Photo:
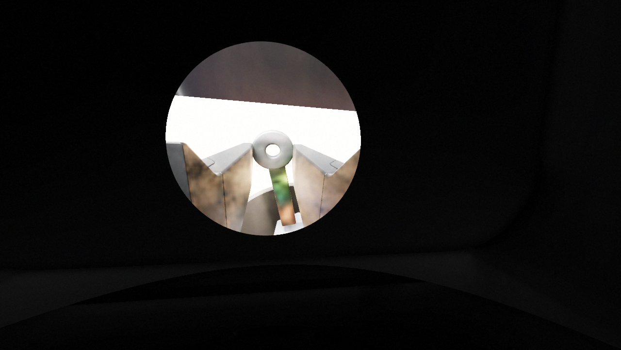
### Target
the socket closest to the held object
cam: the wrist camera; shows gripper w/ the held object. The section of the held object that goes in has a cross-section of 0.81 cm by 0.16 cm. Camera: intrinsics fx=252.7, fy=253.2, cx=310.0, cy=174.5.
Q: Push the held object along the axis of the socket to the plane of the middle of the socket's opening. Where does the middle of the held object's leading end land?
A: (289, 225)

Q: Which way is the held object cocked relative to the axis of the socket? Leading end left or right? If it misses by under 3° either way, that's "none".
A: none

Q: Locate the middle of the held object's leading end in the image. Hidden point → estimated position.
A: (289, 224)

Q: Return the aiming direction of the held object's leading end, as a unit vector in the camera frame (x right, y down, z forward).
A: [0.13, 0.86, 0.49]

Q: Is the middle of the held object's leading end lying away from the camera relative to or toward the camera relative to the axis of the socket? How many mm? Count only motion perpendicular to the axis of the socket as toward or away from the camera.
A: Away, 2.4 mm

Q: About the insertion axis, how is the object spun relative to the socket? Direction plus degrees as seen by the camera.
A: CCW 10°

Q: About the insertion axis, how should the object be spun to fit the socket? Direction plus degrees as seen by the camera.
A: CW 10°

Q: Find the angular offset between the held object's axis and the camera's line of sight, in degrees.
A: 50°

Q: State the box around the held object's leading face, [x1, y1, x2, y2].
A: [282, 222, 296, 226]

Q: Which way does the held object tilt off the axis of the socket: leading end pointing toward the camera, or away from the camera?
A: Away

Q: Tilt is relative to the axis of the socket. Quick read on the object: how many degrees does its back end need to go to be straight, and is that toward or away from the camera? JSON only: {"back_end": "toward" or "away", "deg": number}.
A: {"back_end": "away", "deg": 3}

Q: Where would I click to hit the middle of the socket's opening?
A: (296, 226)

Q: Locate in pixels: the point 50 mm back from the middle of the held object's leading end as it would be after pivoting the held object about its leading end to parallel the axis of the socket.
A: (272, 140)
